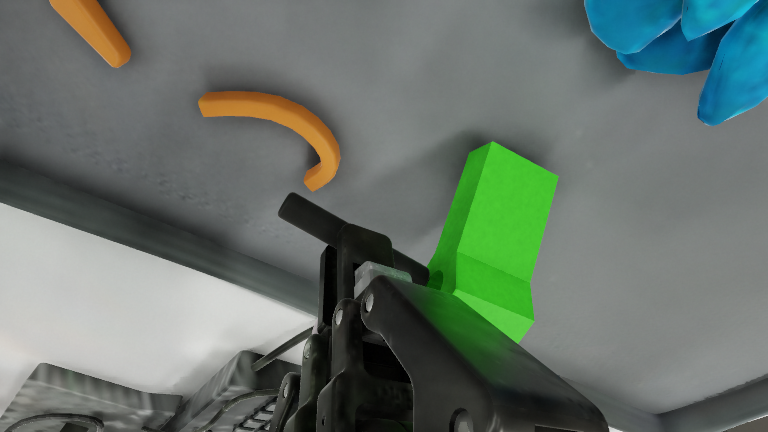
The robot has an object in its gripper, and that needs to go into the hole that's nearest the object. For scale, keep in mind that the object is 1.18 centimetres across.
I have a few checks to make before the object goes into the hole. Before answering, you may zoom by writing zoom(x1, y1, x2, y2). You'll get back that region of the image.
zoom(370, 230, 470, 330)
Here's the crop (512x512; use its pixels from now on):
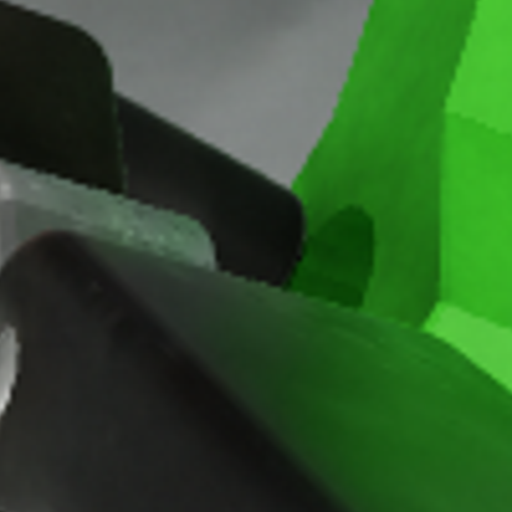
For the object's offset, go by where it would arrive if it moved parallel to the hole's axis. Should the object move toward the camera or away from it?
toward
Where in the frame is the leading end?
(275,262)
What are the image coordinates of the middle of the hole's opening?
(328,285)
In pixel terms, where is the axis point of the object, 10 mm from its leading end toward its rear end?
(176,207)
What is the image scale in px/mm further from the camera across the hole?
5.2
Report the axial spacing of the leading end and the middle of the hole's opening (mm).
2 mm
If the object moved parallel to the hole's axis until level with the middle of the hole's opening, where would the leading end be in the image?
(298,271)
